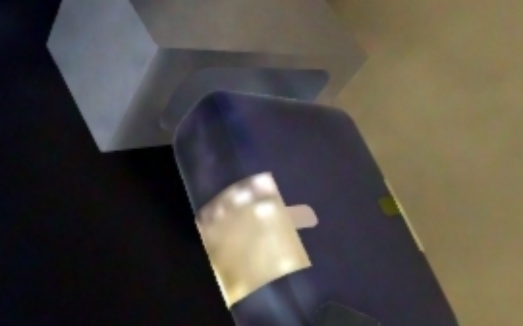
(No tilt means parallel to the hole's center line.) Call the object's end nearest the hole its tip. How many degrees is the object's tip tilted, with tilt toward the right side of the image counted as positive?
8.2°
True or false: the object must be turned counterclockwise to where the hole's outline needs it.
True
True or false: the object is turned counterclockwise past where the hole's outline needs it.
False
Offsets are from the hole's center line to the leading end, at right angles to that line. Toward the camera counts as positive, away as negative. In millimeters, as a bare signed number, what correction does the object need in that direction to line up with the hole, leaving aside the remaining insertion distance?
-8.4
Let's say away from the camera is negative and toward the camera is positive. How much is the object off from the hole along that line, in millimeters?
+8.4 mm
